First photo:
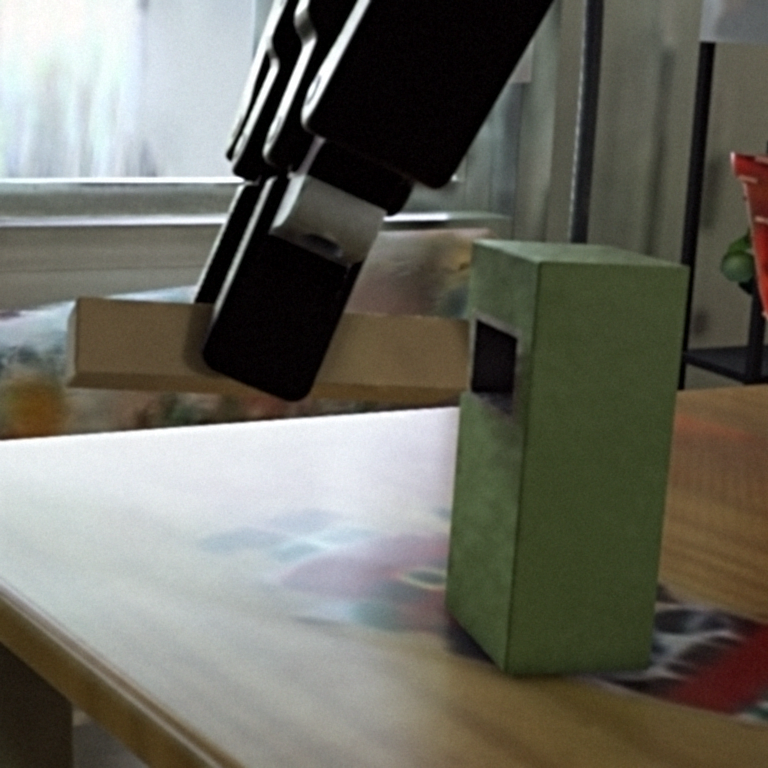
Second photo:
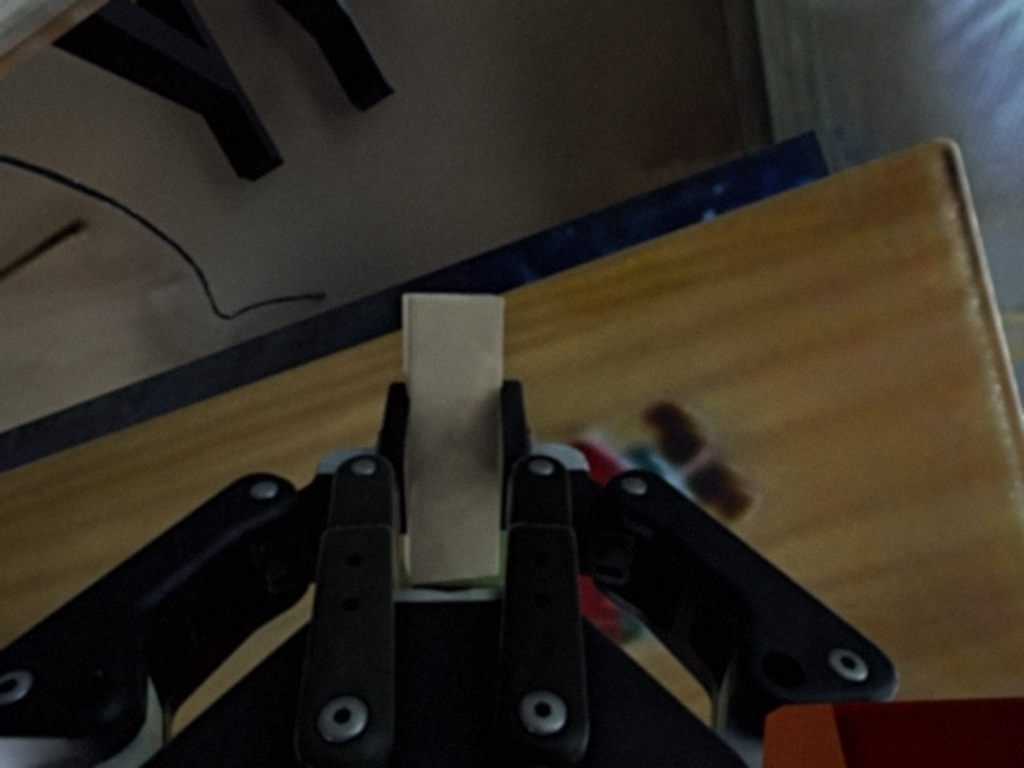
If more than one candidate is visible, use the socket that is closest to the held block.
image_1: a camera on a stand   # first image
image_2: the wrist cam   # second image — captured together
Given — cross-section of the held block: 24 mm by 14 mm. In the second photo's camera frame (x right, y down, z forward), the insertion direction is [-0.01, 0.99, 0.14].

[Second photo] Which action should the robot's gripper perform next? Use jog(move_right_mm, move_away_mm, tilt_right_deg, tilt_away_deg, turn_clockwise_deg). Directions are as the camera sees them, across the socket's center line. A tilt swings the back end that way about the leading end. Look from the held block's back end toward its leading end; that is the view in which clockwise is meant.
jog(0.3, 0.4, 0, 2, 18)
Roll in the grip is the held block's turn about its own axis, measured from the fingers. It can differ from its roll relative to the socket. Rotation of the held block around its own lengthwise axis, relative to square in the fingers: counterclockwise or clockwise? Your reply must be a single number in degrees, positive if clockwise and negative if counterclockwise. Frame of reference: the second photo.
-11
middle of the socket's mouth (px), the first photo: (493, 365)
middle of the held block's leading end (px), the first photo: (451, 363)
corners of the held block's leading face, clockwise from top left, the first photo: (433, 337), (470, 318), (470, 390), (433, 404)
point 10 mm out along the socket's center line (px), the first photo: (446, 364)
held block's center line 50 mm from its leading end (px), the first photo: (203, 350)
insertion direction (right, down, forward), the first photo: [0.96, 0.02, 0.27]
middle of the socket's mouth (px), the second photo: (452, 598)
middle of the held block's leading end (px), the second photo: (450, 568)
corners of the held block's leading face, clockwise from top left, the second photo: (404, 562), (487, 554), (498, 575), (409, 585)
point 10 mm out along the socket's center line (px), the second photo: (452, 564)
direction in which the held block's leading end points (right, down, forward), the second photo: [-0.02, 0.99, 0.17]
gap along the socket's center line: 9.0 mm
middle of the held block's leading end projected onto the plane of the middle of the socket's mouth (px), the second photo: (450, 599)
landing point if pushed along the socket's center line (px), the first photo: (493, 364)
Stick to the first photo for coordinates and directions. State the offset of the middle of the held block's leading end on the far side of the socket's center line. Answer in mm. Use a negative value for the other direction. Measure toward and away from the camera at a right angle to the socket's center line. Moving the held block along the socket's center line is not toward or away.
-0.4
